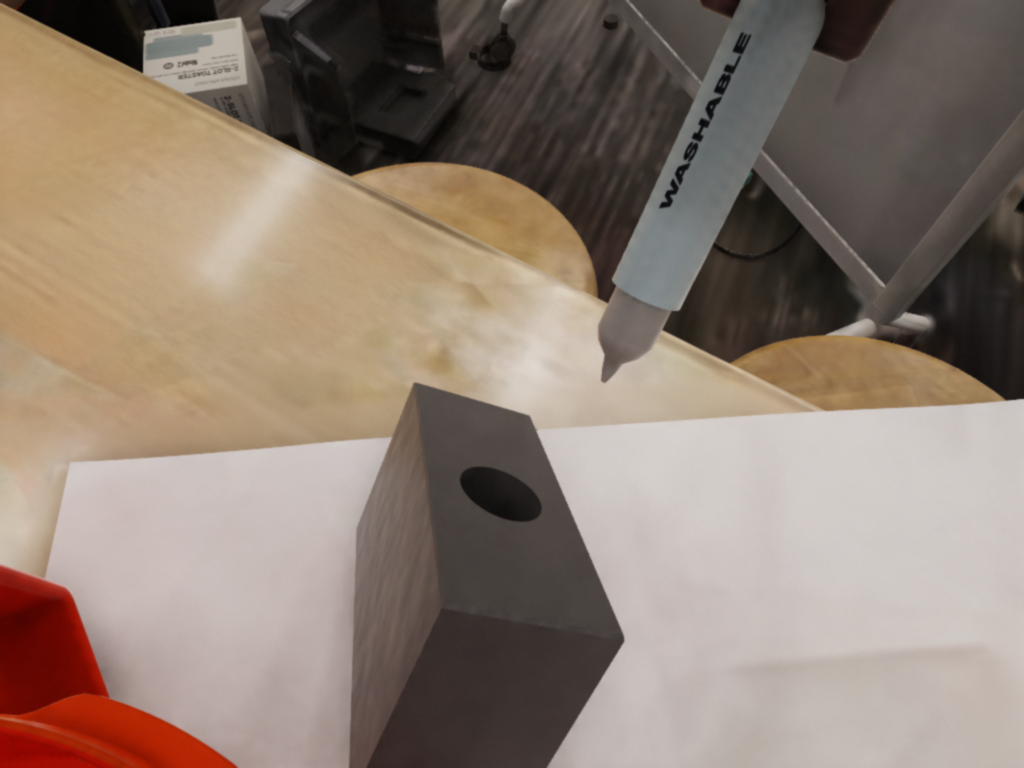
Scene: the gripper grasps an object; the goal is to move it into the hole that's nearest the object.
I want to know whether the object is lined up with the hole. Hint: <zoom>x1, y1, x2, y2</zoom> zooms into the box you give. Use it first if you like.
<zoom>330, 30, 920, 620</zoom>
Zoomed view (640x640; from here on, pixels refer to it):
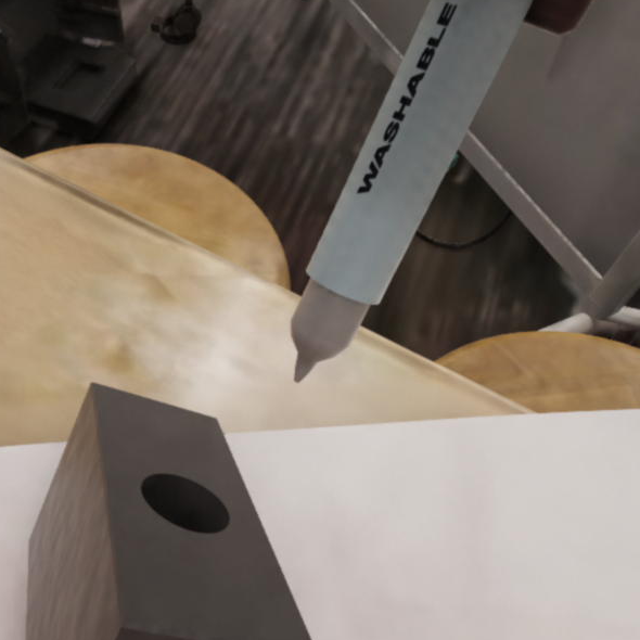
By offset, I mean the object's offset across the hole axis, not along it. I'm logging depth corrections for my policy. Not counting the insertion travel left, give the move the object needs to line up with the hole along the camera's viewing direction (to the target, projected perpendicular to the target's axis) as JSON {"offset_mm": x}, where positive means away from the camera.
{"offset_mm": 7.0}
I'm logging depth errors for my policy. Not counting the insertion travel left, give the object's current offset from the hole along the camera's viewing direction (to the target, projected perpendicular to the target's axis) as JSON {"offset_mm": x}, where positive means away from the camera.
{"offset_mm": -7.0}
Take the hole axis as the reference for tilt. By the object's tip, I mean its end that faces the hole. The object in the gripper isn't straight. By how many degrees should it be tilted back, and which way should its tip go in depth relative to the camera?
3°, tip toward the camera
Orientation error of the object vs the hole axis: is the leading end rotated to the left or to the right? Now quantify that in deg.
right, 1°
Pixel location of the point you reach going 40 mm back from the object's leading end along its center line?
(435, 94)
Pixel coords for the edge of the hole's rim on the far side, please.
(196, 482)
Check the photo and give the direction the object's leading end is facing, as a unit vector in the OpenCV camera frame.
[-0.36, 0.85, 0.40]
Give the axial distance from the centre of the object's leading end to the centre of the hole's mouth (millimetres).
28.8 mm
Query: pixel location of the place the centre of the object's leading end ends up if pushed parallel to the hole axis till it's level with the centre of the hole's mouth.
(215, 542)
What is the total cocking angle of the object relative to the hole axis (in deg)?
3°
